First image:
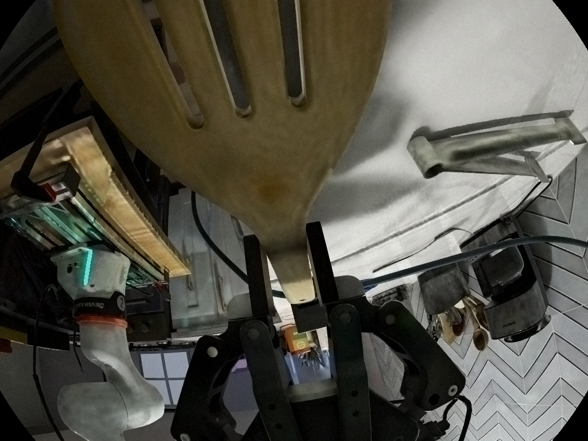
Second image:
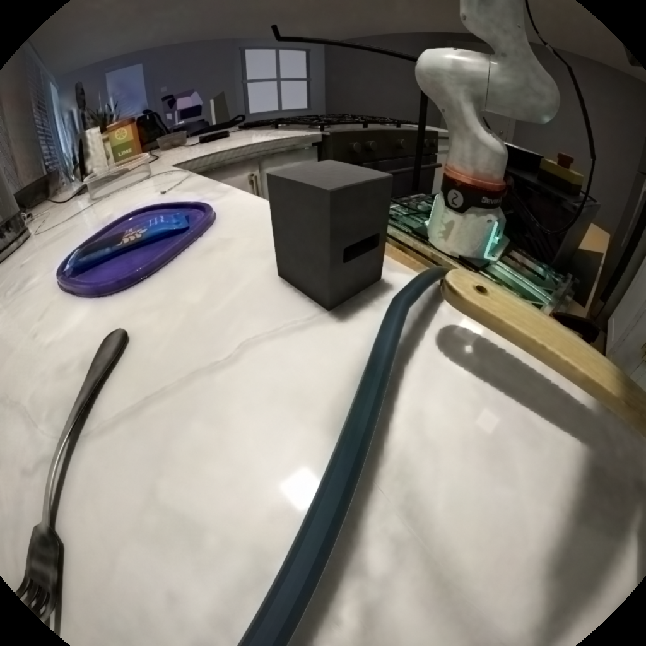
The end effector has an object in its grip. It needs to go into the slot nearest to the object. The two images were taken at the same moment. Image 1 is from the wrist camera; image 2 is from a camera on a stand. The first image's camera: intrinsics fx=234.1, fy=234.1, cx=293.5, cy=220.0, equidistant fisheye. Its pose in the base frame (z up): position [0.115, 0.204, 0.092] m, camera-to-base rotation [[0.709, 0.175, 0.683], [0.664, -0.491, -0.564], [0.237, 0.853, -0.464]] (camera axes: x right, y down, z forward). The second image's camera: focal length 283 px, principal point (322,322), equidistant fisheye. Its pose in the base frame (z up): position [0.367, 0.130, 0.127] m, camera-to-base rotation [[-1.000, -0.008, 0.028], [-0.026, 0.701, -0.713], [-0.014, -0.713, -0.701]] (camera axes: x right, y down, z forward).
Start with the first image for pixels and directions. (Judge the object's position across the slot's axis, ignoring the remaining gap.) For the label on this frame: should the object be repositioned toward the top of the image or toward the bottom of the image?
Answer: Top
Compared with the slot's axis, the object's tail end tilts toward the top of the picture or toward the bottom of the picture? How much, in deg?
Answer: 1° up
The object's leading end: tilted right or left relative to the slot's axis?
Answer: Right
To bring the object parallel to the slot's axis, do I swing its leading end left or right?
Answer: Left
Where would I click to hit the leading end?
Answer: (302,299)
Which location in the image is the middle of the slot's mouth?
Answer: (307,302)
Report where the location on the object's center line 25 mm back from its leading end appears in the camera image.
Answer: (300,295)
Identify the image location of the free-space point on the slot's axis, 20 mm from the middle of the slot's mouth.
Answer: (308,300)
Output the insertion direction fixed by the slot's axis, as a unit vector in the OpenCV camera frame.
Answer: [0.01, 0.48, 0.88]
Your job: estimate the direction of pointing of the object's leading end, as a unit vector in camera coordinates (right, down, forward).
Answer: [0.09, 0.49, 0.87]
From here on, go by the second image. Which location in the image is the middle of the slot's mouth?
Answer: (362,247)
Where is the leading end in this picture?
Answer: (445,278)
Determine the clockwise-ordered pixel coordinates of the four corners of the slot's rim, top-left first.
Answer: (343,248), (380,232), (378,246), (343,264)
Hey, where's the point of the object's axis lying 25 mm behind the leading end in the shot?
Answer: (489,303)
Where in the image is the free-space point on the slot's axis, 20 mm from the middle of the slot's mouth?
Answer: (391,262)
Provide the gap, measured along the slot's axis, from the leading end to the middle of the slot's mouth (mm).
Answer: 46.4
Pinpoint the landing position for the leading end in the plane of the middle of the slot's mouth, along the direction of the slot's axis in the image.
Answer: (373,241)
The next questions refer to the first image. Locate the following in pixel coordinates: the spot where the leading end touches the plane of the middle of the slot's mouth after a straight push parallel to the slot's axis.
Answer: (301,304)
